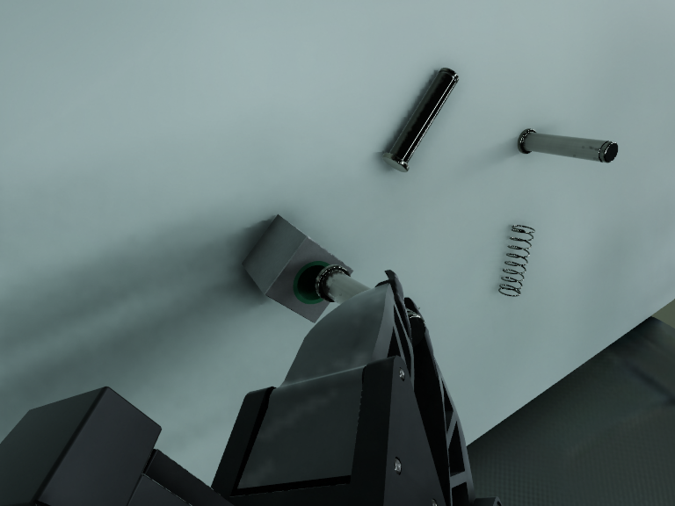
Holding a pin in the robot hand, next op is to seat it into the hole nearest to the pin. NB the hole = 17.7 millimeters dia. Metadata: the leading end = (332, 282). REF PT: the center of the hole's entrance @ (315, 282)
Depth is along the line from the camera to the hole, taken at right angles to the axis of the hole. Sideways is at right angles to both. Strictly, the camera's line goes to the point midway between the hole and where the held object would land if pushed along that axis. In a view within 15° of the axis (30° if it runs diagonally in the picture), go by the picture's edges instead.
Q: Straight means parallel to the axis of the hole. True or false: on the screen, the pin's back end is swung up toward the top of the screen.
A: True
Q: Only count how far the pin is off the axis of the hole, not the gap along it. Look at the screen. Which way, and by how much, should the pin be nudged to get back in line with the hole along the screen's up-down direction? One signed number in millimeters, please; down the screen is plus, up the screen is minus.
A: +5 mm
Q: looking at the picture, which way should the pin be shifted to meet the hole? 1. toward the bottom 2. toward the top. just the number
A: 1
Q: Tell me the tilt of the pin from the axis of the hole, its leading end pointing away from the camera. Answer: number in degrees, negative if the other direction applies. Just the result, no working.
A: 6
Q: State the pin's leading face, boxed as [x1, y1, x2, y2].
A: [314, 264, 348, 300]
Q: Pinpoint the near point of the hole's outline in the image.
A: (303, 272)
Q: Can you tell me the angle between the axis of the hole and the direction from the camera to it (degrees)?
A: 34 degrees
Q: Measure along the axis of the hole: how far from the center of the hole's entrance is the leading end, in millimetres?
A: 16 mm
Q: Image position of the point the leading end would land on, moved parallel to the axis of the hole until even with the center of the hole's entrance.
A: (317, 269)
